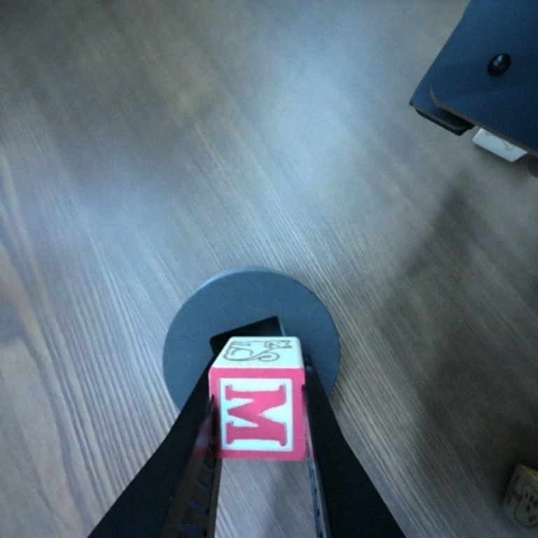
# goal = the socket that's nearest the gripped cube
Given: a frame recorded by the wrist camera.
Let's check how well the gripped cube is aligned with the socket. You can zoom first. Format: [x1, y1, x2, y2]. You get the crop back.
[160, 270, 340, 450]
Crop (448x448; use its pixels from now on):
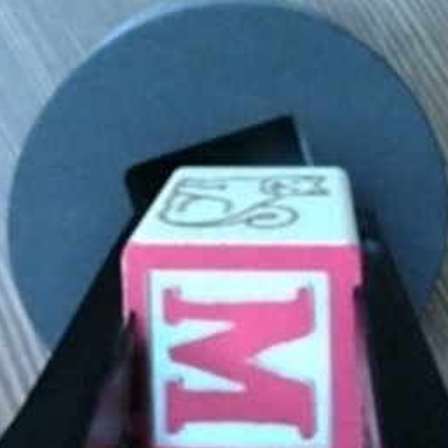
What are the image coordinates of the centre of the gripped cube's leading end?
(261, 253)
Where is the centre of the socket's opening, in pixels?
(236, 224)
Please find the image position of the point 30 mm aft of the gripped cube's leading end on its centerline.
(242, 357)
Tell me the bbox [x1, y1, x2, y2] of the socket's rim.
[119, 111, 347, 336]
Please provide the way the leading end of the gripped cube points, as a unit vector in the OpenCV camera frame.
[0.06, -0.05, 1.00]
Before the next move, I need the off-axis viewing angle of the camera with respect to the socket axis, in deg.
23°
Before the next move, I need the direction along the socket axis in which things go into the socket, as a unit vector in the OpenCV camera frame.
[-0.11, -0.08, 0.99]
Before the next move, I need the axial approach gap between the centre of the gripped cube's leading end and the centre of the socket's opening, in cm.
1.67 cm
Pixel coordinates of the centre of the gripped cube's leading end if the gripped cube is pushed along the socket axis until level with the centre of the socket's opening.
(253, 214)
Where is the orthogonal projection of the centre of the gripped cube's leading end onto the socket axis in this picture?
(242, 265)
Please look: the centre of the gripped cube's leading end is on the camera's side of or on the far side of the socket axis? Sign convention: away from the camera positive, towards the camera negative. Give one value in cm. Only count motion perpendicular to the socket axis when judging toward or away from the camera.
-0.13
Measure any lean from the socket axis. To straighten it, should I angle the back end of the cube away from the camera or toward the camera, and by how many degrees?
Away from the camera, 3 degrees
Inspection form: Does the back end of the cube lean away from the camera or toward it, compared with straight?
The back end leans 3° toward the camera.
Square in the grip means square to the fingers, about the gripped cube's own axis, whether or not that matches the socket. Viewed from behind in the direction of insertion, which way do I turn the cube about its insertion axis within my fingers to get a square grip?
Anticlockwise
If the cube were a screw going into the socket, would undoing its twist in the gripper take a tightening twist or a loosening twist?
It would take a loosening twist of 2 degrees.
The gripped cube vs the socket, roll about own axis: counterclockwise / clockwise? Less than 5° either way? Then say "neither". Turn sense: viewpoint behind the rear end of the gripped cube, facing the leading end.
clockwise
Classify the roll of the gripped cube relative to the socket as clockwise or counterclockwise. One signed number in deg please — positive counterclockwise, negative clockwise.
-16
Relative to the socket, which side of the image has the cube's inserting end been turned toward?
Right
